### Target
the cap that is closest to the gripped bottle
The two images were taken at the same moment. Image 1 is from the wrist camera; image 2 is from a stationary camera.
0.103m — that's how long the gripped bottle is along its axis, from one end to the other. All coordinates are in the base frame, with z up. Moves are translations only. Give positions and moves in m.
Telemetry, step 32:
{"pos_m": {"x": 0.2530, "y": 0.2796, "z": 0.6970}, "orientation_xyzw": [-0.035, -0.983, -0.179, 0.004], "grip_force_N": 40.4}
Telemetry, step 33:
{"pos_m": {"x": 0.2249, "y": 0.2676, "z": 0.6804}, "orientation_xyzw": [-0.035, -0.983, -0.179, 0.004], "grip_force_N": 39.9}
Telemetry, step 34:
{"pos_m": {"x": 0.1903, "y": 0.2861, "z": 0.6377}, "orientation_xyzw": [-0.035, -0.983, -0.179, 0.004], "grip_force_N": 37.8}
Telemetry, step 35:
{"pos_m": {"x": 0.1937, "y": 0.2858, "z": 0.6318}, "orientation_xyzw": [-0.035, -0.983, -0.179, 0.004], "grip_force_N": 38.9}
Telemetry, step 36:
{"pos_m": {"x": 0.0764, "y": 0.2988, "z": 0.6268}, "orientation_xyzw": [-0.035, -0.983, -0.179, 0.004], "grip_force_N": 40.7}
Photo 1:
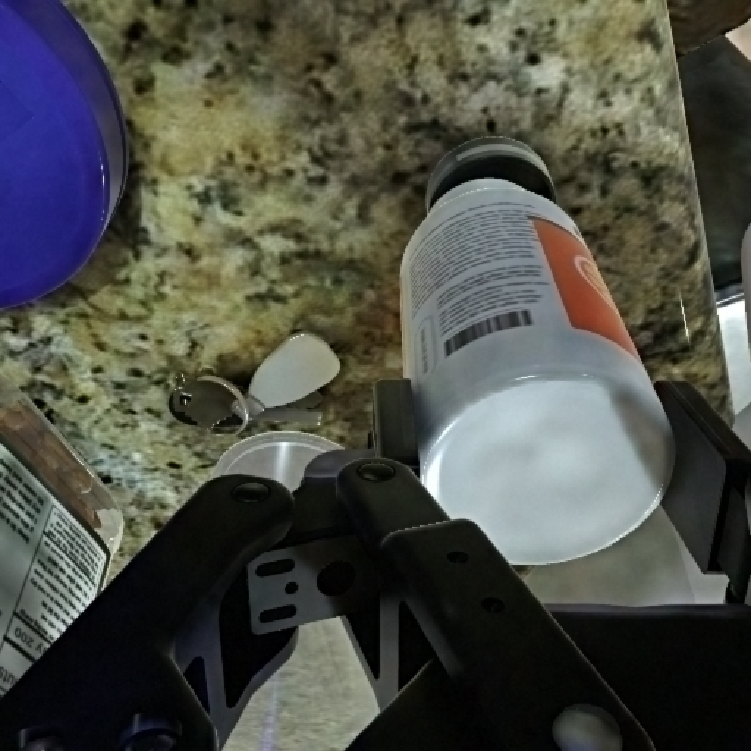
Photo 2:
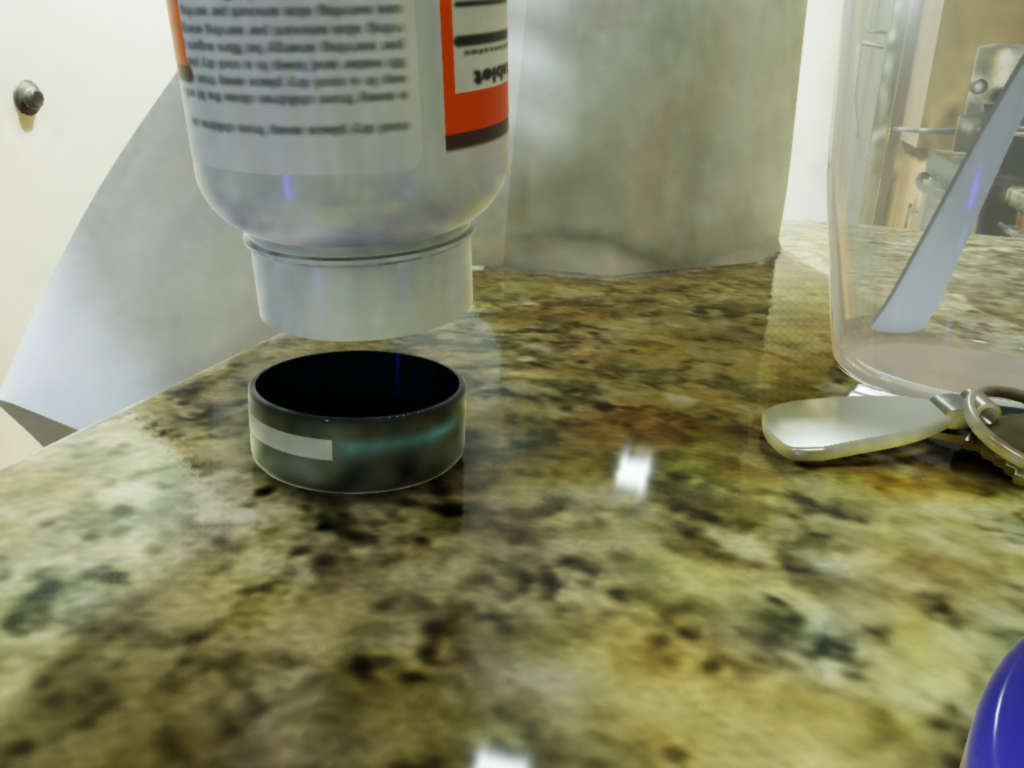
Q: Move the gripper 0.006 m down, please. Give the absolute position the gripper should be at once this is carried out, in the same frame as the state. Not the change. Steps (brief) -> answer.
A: Now at {"x": 0.0764, "y": 0.2988, "z": 0.6268}
Move by {"x": 0.0000, "y": 0.0000, "z": -0.0060}
x: 0.0764 + 0.0000 = 0.0764
y: 0.2988 + 0.0000 = 0.2988
z: 0.6268 - 0.0060 = 0.6208
Final answer: {"x": 0.0764, "y": 0.2988, "z": 0.6208}
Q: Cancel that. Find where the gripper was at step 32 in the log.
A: {"x": 0.2530, "y": 0.2796, "z": 0.6970}
